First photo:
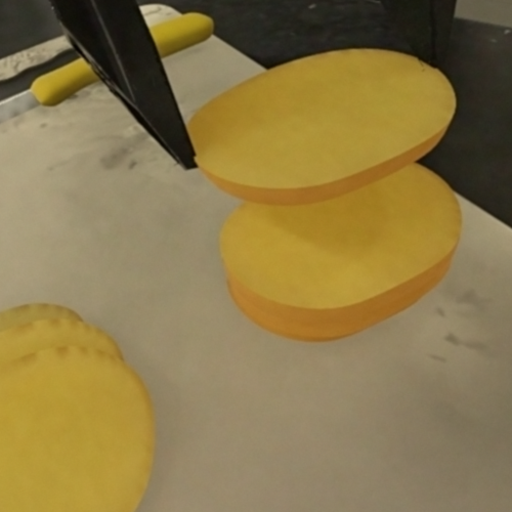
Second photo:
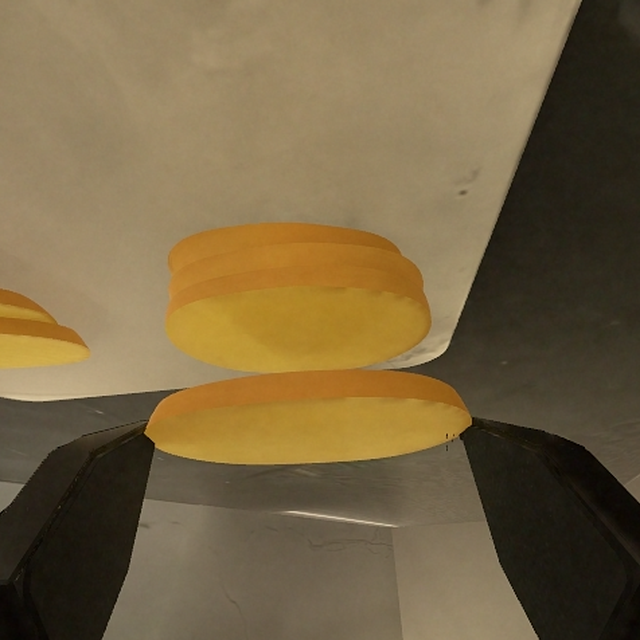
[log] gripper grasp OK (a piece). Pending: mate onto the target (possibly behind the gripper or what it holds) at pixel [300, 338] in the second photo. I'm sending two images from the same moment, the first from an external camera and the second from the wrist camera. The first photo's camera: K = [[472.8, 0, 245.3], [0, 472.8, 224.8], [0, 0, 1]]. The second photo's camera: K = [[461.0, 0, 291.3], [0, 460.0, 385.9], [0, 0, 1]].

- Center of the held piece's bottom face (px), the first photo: (320, 127)
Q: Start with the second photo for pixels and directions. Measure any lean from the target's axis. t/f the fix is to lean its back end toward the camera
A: false
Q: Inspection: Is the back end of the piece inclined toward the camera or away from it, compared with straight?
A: The back end is inclined 2° toward the camera.
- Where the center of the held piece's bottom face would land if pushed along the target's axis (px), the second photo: (301, 315)
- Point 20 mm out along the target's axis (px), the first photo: (346, 173)
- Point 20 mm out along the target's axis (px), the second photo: (303, 406)
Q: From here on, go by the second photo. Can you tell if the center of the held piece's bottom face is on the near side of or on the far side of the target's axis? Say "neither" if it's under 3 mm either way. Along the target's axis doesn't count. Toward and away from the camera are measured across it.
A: Near side
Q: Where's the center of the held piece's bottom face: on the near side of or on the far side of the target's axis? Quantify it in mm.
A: Near side, 13.4 mm
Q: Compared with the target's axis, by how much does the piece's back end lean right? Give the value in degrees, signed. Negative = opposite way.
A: 0
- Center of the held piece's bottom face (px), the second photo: (306, 414)
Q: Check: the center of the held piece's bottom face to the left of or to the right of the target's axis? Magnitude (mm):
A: Right, 0.7 mm
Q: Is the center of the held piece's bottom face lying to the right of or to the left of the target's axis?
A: Right
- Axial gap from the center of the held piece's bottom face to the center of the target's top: 26.2 mm
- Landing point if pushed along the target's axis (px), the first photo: (319, 196)
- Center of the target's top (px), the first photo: (343, 224)
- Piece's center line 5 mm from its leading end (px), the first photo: (320, 112)
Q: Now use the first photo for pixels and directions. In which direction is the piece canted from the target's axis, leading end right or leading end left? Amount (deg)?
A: Right, 1 degree
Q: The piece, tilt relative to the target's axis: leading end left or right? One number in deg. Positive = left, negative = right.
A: -1
